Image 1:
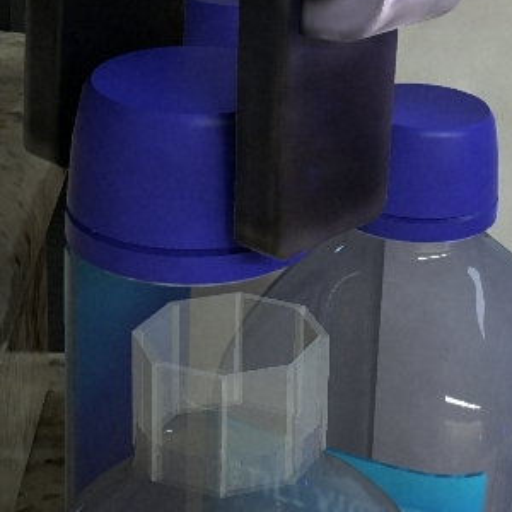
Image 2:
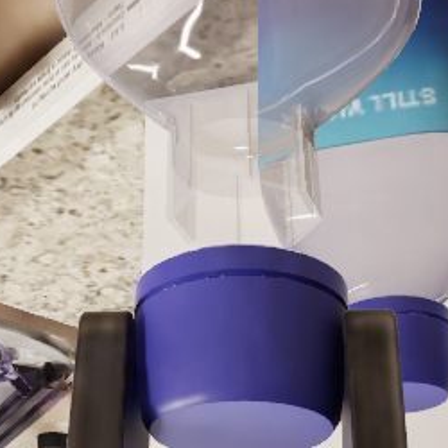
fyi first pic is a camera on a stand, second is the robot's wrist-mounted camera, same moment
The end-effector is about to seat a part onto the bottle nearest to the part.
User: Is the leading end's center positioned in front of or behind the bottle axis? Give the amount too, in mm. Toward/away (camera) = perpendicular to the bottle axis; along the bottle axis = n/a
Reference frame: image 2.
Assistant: in front, 7.6 mm
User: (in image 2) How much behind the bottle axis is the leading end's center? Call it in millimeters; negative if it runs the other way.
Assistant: -7.6
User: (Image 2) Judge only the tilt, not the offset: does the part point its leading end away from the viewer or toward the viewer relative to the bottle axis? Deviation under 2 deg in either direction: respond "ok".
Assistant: ok
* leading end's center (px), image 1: (194, 236)
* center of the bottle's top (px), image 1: (231, 333)
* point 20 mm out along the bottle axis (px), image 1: (233, 196)
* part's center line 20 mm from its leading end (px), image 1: (195, 89)
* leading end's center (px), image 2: (241, 290)
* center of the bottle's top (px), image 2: (244, 219)
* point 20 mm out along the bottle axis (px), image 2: (247, 330)
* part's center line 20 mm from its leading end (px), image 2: (241, 421)
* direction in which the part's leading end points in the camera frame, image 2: [-0.01, -0.84, 0.54]
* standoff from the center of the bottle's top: 16.8 mm
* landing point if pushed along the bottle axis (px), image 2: (239, 195)
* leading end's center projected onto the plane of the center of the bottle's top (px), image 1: (193, 353)
